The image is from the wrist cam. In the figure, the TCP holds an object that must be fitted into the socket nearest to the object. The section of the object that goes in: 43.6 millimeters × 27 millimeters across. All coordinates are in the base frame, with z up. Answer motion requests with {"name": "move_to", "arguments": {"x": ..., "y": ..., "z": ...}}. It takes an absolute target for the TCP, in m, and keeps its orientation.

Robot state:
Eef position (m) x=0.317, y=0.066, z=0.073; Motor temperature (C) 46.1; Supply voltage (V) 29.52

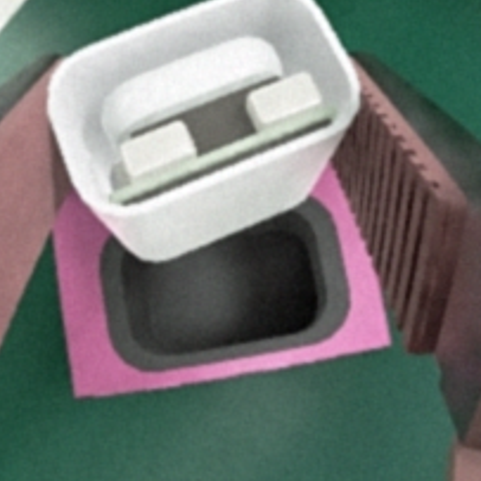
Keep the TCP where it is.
{"name": "move_to", "arguments": {"x": 0.317, "y": 0.066, "z": 0.073}}

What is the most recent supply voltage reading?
29.52 V
